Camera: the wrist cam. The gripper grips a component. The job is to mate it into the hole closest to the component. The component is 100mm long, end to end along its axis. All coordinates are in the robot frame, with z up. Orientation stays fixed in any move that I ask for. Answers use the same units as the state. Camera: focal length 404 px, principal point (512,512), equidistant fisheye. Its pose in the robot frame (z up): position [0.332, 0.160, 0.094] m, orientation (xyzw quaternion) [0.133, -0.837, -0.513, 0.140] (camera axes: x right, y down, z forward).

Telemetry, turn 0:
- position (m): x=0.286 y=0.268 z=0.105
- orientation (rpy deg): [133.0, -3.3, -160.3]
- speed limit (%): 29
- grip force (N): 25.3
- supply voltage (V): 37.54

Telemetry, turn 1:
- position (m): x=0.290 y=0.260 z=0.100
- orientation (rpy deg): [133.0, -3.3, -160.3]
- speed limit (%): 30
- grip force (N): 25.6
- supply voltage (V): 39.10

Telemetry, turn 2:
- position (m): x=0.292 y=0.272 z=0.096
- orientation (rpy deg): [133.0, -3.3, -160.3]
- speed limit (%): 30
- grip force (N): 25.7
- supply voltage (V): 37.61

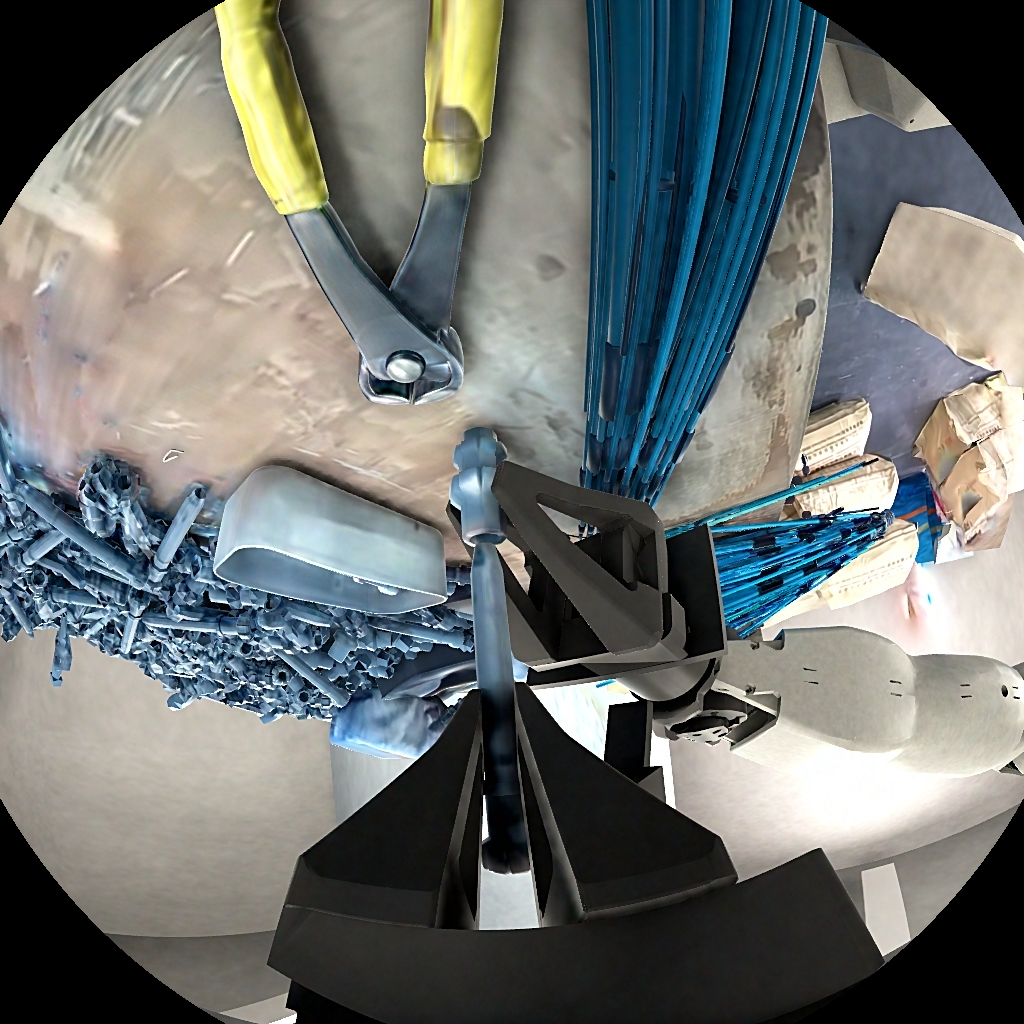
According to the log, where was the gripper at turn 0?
x=0.286 y=0.268 z=0.105
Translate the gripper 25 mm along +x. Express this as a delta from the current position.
x=0.025 y=0.000 z=0.000
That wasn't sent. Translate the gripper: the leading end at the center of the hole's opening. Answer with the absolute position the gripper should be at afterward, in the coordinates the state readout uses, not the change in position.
x=0.291 y=0.274 z=0.092
